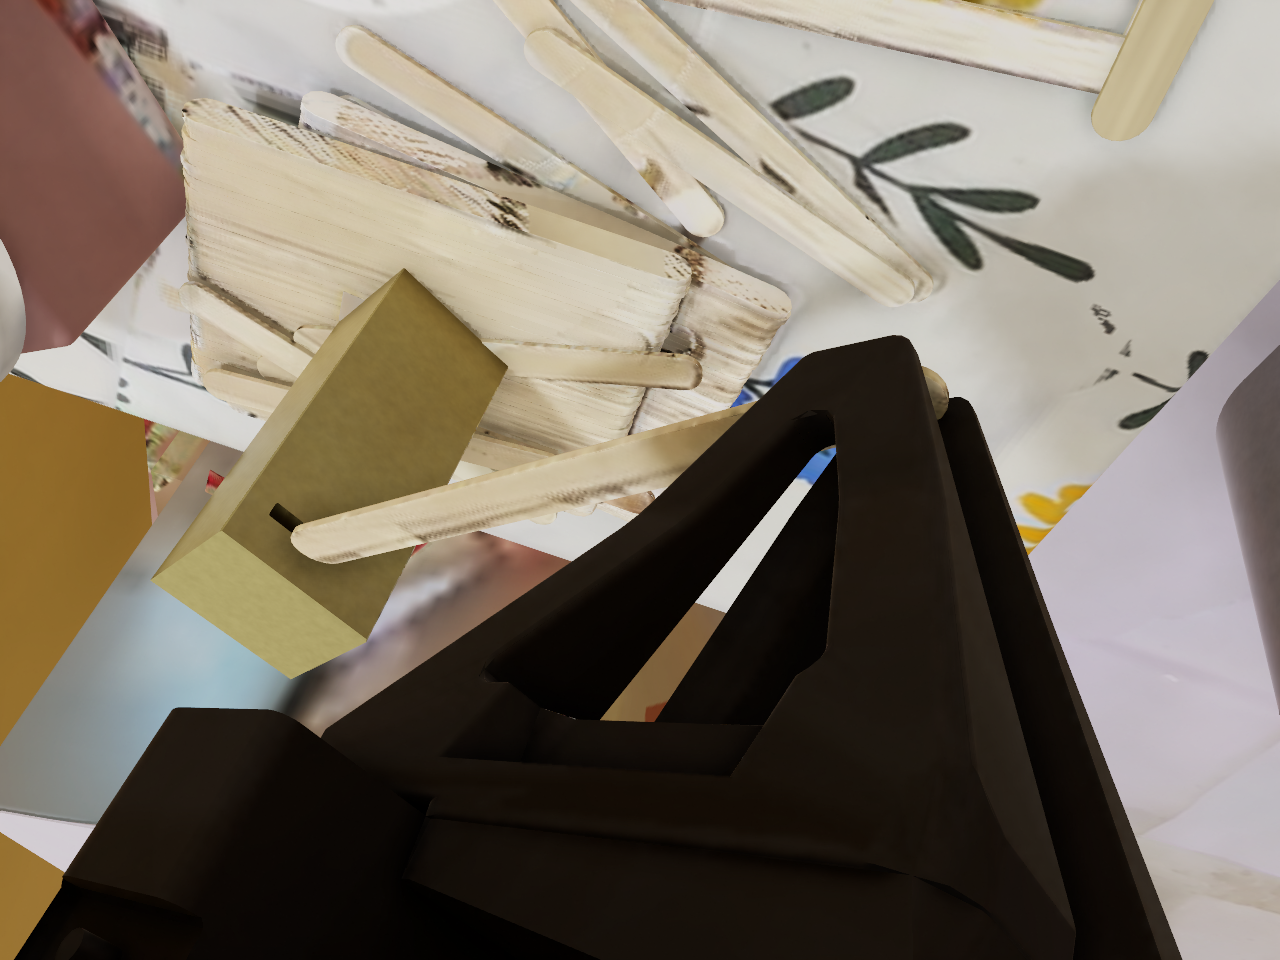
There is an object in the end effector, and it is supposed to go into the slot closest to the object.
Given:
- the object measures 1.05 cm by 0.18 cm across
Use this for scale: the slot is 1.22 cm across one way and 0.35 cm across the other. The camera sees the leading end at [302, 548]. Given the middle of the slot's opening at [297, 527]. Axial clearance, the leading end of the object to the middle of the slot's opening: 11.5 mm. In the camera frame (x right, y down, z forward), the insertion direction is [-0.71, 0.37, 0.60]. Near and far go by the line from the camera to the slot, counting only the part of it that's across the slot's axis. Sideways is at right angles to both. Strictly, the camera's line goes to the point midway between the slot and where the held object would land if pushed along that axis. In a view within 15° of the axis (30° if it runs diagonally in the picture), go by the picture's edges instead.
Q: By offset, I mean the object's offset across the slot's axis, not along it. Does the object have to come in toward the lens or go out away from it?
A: out
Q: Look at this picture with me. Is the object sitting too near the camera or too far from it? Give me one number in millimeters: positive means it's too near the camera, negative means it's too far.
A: +10 mm
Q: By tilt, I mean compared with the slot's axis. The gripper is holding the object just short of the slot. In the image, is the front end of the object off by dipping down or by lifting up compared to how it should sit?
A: up
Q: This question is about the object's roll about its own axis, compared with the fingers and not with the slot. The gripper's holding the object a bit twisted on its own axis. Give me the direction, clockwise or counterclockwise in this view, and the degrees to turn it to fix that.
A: Clockwise, 4°
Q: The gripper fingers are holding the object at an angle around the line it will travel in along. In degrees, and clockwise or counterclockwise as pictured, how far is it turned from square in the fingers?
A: 4 degrees, counterclockwise
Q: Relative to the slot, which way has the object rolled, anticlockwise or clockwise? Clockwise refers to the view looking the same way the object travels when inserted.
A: Anticlockwise
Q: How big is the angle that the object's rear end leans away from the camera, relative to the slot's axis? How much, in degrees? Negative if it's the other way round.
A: 1
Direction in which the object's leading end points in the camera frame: [-0.81, 0.20, 0.55]
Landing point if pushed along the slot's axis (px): [270, 568]
